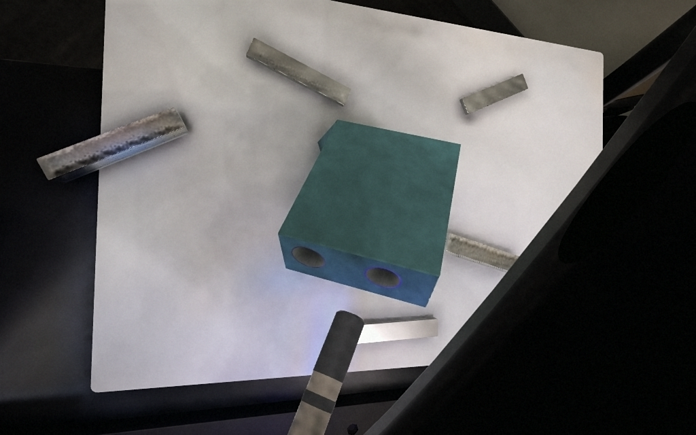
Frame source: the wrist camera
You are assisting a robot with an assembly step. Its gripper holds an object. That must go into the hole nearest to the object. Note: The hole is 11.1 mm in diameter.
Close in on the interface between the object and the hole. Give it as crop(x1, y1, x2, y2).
crop(240, 210, 460, 430)
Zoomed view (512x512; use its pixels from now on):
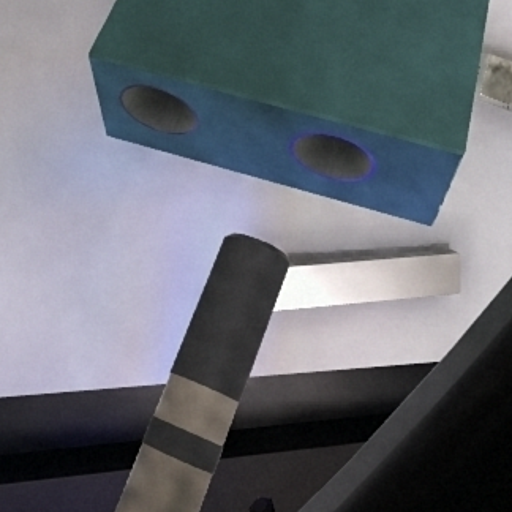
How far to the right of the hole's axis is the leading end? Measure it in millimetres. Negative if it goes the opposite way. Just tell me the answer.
-6.1
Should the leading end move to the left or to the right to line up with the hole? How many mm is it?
Right, 6.1 mm
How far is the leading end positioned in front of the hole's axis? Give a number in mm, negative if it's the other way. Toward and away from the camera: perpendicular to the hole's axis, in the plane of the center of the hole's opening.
-1.8
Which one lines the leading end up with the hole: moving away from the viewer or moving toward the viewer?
Toward
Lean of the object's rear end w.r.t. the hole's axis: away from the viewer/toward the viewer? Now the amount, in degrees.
Away, 11°
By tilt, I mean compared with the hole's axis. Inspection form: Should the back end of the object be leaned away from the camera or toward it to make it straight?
The back end should be leaned 11° toward the camera.
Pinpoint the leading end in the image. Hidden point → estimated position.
(258, 246)
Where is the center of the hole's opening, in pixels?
(332, 157)
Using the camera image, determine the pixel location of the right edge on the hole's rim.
(371, 169)
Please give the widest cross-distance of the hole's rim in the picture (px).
81 px
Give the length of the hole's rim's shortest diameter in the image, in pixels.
40 px
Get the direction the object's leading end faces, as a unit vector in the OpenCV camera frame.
[0.37, -0.82, 0.43]
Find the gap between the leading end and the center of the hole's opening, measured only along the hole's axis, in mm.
14.7 mm
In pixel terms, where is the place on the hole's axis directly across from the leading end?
(305, 255)
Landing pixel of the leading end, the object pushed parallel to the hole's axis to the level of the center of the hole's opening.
(288, 150)
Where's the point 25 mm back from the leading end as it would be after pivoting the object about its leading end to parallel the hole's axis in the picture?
(195, 449)
